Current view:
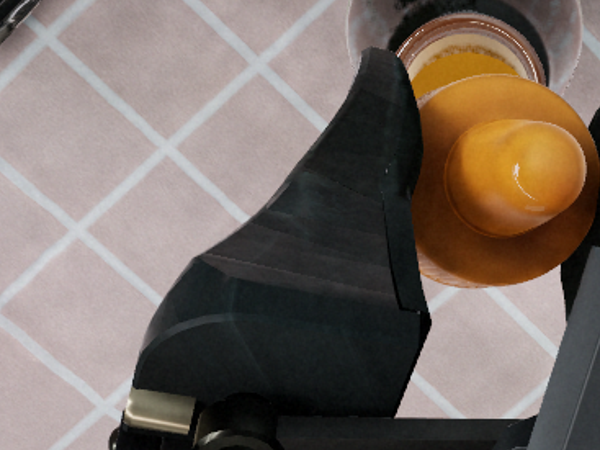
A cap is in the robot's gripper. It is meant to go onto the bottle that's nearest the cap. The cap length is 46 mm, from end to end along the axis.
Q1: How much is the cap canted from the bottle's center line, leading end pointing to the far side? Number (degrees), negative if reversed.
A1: 22.4

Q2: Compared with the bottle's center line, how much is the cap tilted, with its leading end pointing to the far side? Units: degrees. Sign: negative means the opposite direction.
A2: 22.4

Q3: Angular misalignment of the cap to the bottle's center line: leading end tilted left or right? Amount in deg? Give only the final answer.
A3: 10.9° left

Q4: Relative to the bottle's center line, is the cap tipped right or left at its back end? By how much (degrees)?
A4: 10.9° right

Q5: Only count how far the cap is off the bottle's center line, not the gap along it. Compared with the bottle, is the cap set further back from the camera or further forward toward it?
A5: Further forward

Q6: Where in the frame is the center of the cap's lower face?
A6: (473, 184)

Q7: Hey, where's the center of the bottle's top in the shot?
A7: (467, 119)

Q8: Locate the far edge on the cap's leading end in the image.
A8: (484, 287)

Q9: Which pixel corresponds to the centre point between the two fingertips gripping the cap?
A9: (489, 122)

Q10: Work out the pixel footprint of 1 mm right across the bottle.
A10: 5.4

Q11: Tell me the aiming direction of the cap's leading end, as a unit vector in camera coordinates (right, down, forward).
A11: [-0.27, 0.11, 0.96]

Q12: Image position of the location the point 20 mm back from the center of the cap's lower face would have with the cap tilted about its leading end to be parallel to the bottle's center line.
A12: (475, 234)

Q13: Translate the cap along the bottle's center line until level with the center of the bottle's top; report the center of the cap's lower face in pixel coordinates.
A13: (471, 110)

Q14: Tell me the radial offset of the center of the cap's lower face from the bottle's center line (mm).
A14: 1.9
